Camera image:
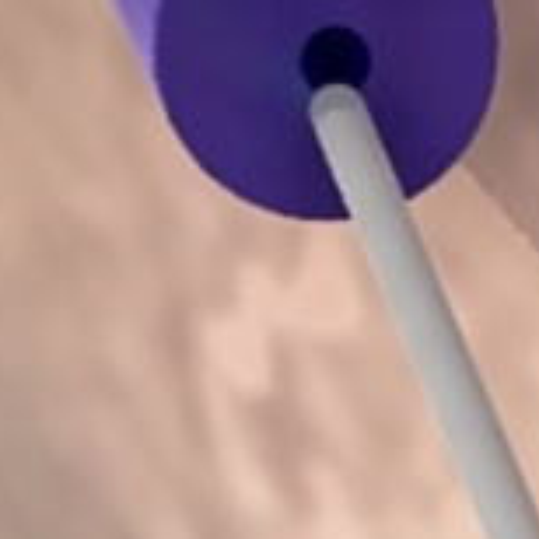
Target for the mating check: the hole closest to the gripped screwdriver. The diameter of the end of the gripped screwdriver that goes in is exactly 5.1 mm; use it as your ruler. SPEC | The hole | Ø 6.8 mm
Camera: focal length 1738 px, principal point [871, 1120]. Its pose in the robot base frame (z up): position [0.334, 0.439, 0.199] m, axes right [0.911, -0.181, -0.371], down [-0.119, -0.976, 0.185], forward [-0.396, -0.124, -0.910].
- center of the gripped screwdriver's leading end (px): [336, 109]
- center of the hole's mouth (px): [335, 62]
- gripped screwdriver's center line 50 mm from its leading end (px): [505, 509]
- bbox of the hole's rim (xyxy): [299, 25, 371, 98]
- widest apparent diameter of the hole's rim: 74 px
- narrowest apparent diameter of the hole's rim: 71 px
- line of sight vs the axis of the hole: 34°
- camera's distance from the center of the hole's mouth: 20.1 cm
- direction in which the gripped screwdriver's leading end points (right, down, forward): [-0.39, -0.87, 0.30]
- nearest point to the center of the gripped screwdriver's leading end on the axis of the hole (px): [347, 82]
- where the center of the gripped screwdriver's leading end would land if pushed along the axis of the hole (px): [325, 89]
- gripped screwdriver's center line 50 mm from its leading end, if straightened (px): [532, 465]
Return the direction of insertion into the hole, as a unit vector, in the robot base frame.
[-0.45, 0.83, -0.32]
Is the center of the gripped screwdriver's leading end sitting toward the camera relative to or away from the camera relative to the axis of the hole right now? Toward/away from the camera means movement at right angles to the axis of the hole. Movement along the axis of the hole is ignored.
away
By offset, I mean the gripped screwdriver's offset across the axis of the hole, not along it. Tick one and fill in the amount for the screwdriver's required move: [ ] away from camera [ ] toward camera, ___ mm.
Toward camera, 1.8 mm
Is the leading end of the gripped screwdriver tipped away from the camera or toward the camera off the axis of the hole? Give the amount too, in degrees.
toward, 4°
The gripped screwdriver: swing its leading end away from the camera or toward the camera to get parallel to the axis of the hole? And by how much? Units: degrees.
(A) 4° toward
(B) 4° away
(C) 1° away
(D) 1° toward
B
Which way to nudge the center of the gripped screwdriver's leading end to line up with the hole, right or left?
right
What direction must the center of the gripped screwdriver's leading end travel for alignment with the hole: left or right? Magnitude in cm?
right, 0.21 cm
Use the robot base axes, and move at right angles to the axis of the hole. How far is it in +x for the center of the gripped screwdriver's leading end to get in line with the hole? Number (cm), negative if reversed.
0.22
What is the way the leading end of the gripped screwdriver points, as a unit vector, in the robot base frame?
[-0.37, 0.88, -0.29]
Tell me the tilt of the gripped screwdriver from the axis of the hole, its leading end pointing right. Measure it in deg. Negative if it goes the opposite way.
5
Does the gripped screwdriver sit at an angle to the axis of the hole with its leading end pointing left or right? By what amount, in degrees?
right, 5°
